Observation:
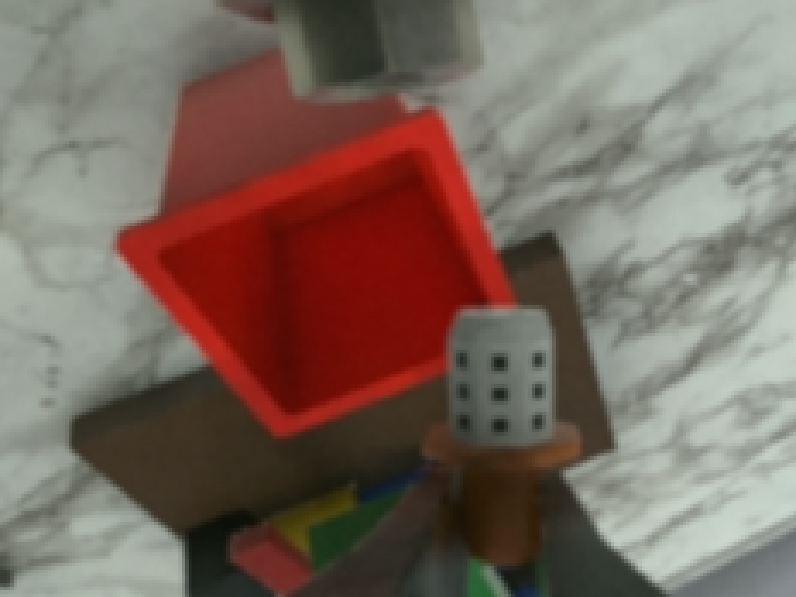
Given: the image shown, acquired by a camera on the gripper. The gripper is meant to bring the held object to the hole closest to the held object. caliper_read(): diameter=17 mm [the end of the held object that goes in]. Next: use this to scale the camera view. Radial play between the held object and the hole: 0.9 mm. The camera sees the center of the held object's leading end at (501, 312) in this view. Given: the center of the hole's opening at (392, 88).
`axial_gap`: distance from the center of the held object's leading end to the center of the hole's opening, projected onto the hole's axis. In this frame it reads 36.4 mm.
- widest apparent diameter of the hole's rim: 132 px
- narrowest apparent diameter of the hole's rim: 11 px
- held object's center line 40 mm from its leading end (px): (503, 542)
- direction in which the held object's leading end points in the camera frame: [0.00, -0.98, -0.20]
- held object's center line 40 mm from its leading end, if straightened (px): (542, 530)
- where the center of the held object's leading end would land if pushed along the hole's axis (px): (457, 79)
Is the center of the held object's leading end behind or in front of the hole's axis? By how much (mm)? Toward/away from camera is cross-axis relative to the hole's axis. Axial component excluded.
Can't tell exactly from this view: somewhere between 7.0 mm in front and 16.0 mm behind. I'd look again from closer, or from another side.
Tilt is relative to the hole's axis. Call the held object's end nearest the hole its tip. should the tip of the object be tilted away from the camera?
no
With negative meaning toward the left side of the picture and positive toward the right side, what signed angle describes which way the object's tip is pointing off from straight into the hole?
+10°
